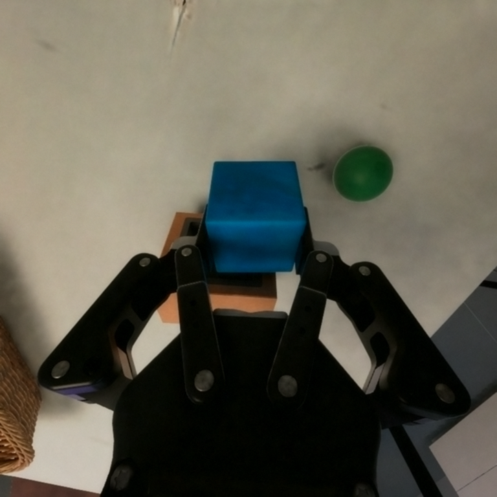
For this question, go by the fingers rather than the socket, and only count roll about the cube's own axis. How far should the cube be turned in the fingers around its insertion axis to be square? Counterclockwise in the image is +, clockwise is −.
-3°
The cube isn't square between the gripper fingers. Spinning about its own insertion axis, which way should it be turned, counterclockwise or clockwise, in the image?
clockwise
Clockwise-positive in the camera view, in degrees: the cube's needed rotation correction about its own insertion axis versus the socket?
2°
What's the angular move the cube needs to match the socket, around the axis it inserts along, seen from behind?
2 degrees clockwise
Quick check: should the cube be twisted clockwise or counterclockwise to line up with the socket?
clockwise
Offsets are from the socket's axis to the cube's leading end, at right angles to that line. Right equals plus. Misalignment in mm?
24.6 mm
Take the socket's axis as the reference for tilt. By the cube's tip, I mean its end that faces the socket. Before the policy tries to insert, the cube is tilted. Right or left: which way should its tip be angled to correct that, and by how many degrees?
Left, 5 degrees
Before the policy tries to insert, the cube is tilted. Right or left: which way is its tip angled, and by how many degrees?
Right, 5 degrees
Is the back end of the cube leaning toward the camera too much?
Yes
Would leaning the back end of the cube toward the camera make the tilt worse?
Yes
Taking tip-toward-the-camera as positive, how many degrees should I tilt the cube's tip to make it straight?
6 degrees
